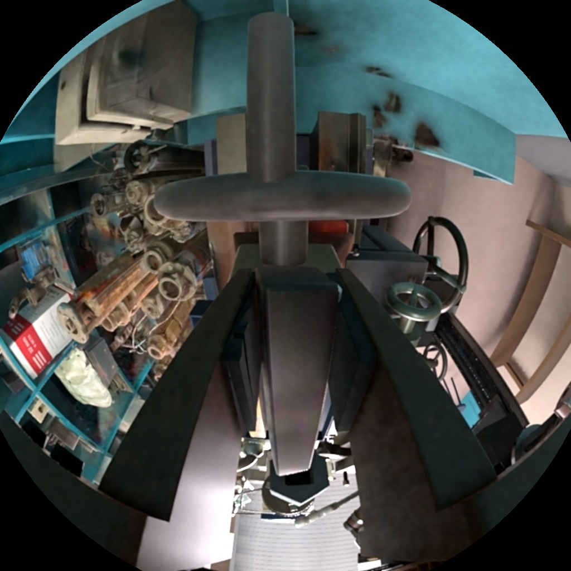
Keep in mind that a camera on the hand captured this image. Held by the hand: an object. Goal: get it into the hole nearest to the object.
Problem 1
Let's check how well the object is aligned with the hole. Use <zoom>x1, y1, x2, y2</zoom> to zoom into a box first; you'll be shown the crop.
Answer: <zoom>210, 380, 340, 510</zoom>
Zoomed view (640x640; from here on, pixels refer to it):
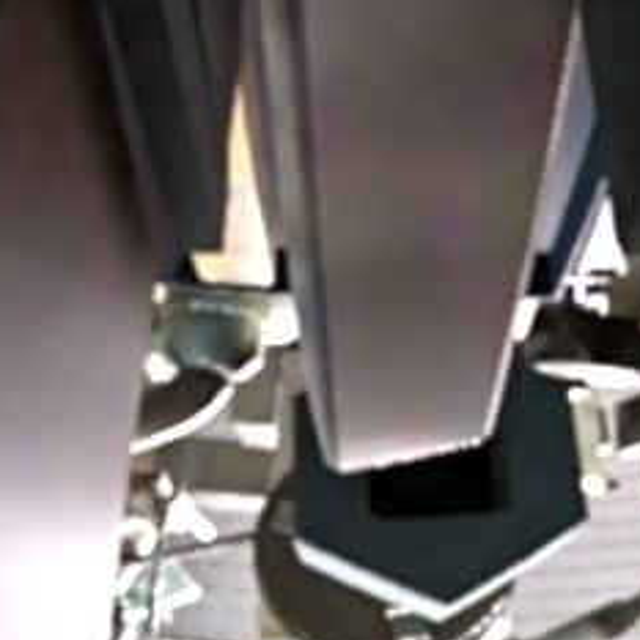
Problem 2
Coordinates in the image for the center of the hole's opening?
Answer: [437, 461]
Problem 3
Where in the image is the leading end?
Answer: [393, 399]
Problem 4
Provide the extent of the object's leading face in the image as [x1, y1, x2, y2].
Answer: [298, 325, 493, 476]
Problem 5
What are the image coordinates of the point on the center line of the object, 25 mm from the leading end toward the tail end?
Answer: [400, 296]
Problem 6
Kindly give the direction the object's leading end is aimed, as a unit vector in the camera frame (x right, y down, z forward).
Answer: [-0.01, 0.93, 0.37]
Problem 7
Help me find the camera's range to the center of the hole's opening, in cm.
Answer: 15.6 cm
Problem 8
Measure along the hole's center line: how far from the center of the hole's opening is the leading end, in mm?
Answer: Can't tell exactly when looking along the axis: roughly 29 to 45 mm. A look from the side would help.
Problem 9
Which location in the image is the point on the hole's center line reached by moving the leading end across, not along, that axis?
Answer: [455, 398]
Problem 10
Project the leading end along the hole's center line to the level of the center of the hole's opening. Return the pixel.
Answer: [388, 461]
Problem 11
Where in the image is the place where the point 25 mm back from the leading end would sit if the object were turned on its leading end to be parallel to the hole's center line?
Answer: [399, 327]
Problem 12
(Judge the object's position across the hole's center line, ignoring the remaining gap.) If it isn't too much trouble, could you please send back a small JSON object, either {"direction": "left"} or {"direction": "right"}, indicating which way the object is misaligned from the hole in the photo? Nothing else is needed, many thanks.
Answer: {"direction": "left"}
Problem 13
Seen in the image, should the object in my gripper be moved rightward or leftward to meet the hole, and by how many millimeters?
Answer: Rightward, 6 mm
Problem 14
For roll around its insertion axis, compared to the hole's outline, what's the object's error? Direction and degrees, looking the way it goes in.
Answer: Counterclockwise 11°
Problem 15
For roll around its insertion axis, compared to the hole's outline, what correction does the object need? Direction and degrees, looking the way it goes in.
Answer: Clockwise 11°
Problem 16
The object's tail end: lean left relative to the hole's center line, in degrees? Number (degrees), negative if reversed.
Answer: 0
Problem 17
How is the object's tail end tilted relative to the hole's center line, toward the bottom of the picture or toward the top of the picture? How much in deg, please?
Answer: 7 deg up
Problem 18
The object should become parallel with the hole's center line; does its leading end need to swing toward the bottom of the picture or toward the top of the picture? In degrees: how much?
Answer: 7 deg up
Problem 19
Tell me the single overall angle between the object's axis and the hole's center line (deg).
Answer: 7
